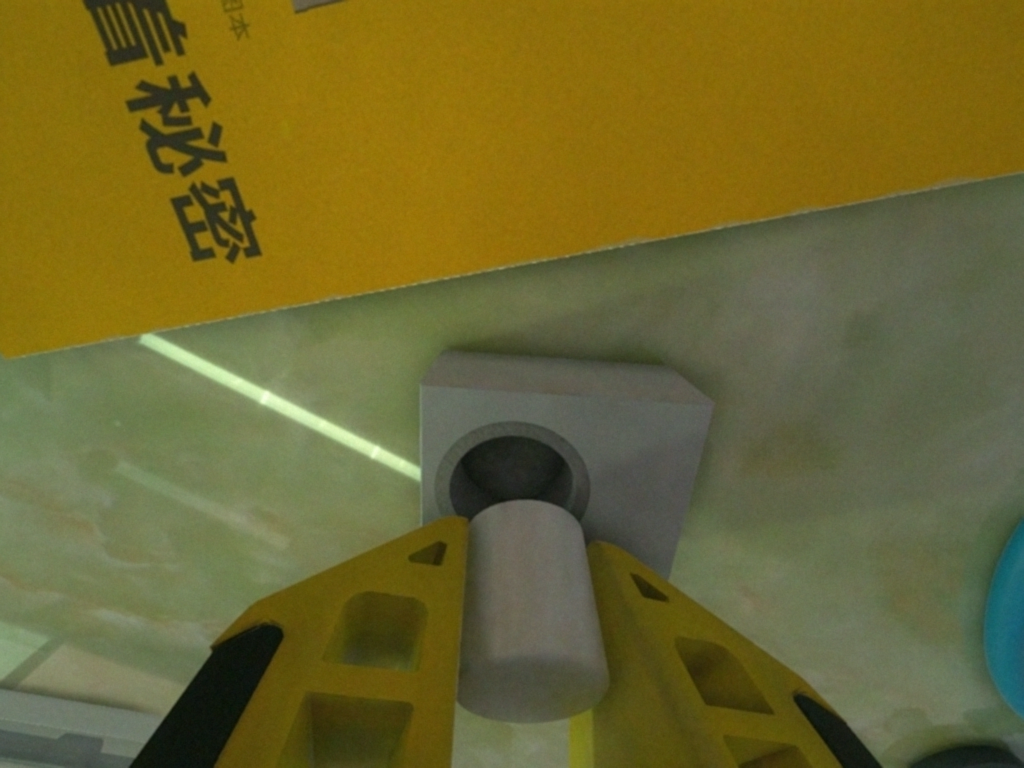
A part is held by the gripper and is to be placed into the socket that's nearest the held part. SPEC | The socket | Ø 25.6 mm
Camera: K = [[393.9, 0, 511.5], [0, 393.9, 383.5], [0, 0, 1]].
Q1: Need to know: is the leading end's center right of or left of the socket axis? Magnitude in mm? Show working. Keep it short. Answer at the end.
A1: Leading end at [523, 540], socket at [512, 492]
Gap along the axis ≈ 3.1 mm
Pushed straight in, it lands at [523, 530]
Its miss has a component of 10.6 px right
Scale that way ≈ 4.84 px/mm
Offset = 10.6 / 4.84 = 2.2 mm
=> 2.2 mm right
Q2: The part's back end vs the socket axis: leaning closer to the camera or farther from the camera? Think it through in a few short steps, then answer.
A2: Leading end at [523, 540]
20 mm back along its center line: [527, 649]
If it were straight, that would be at [525, 631]
The difference has a component of 20.6 px farther from the camera
At about 4.62 px/mm, that's 20.6 / 4.62 = 4.5 mm
Its back end leans asin(4.5 / 20) = 13° that way, so its leading end points closer to the camera
=> farther
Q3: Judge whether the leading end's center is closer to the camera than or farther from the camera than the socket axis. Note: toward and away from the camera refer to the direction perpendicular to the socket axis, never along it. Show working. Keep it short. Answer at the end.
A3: Leading end at [523, 540], socket at [512, 492]
Gap along the axis ≈ 3.1 mm
Pushed straight in, it lands at [523, 530]
Its miss has a component of 38.1 px farther from the camera
Scale that way ≈ 4.05 px/mm
Offset = 38.1 / 4.05 = 9.4 mm
=> farther
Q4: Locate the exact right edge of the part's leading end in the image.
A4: [582, 540]
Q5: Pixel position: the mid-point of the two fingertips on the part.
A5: [522, 545]
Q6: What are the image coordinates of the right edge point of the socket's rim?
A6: [575, 491]
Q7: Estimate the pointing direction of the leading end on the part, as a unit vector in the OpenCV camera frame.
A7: [-0.01, -0.53, 0.85]
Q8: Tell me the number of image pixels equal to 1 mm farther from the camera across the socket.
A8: 4.2
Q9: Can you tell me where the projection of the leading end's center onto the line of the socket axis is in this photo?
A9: [512, 501]
